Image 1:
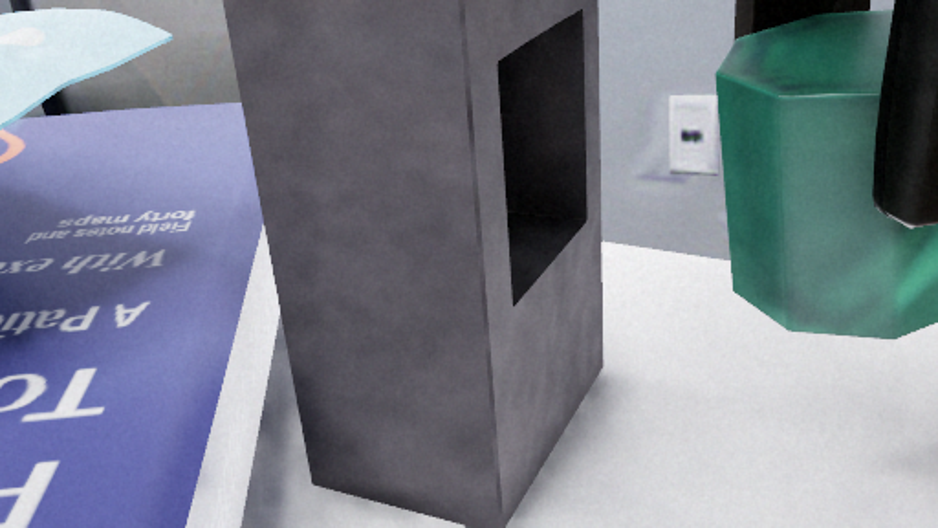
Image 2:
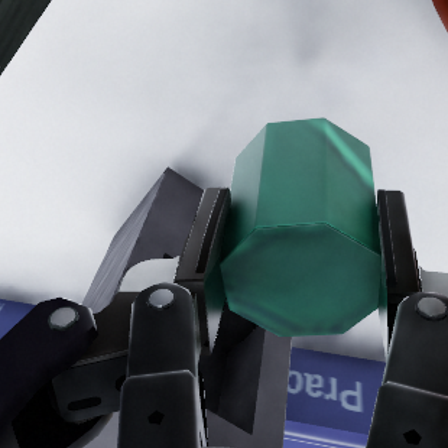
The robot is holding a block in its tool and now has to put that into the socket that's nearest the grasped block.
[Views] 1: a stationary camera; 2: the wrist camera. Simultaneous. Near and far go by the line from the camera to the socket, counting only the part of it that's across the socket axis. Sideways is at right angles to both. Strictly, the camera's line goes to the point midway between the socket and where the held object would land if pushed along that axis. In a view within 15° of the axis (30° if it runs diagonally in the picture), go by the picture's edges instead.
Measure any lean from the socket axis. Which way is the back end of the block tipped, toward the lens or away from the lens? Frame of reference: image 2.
Toward the lens

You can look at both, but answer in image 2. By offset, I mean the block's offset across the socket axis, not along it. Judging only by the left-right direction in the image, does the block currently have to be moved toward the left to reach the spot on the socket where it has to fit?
No

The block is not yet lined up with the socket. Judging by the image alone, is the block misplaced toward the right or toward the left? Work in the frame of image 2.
Toward the left

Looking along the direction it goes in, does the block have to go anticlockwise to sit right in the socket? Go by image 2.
No

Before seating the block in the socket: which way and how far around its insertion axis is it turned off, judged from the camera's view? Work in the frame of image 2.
counterclockwise 6°
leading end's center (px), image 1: (733, 168)
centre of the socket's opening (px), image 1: (549, 152)
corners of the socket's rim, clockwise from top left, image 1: (497, 60), (583, 7), (587, 220), (512, 309)
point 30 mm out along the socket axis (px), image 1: (717, 166)
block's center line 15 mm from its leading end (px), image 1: (827, 168)
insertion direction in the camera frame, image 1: [-0.90, -0.12, 0.41]
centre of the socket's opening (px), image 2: (204, 336)
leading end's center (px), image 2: (260, 262)
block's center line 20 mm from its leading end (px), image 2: (306, 221)
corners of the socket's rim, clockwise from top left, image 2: (164, 252), (267, 317), (252, 436), (125, 360)
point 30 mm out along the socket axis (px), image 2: (264, 276)
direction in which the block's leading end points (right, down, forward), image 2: [-0.54, 0.65, 0.53]
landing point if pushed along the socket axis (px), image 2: (197, 328)
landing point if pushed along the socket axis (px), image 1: (555, 154)

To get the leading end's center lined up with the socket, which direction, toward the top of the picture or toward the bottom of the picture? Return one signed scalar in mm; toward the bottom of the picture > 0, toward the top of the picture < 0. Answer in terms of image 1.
-0.2
